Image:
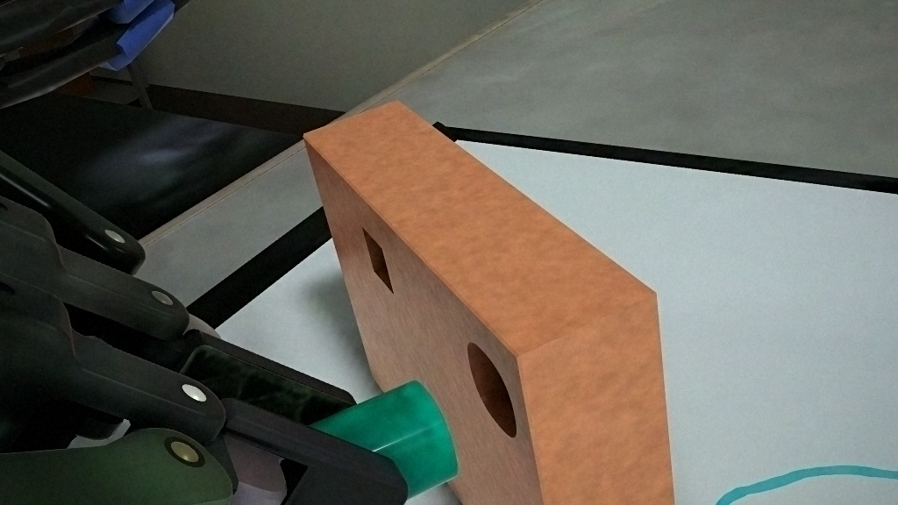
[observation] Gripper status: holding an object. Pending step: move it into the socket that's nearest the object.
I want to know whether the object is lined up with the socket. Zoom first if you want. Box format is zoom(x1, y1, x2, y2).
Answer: zoom(300, 255, 550, 505)
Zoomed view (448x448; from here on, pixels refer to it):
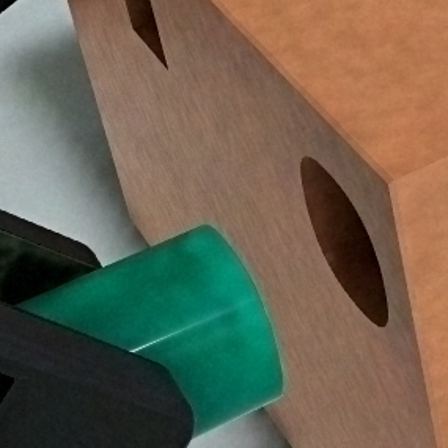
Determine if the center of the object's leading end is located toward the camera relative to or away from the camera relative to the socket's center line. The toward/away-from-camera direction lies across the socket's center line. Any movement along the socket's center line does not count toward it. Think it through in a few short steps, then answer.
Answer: Leading end at (244, 309), socket at (343, 241)
Gap along the axis ≈ 14.4 mm
Pushed straight in, it lands at (364, 252)
Its miss has a component of 14.2 px toward the camera
Scale that way ≈ 2.48 px/mm
Offset = 14.2 / 2.48 = 5.7 mm
Answer: toward
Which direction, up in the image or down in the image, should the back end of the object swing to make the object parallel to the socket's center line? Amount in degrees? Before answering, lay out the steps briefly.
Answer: Leading end at (244, 309)
10 mm back along its center line: (156, 348)
If it were straight, that would be at (157, 350)
The difference has a component of 1.7 px up in the image
At about 9.88 px/mm, that's 1.7 / 9.88 = 0.2 mm
Its back end leans asin(0.2 / 10) = 1° that way, so its leading end points down in the image
Answer: 1 deg down
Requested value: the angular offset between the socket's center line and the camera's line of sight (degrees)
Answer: 75
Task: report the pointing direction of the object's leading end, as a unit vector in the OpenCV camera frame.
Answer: [0.89, -0.35, 0.29]
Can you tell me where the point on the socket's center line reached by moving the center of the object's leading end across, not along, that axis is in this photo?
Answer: (226, 295)
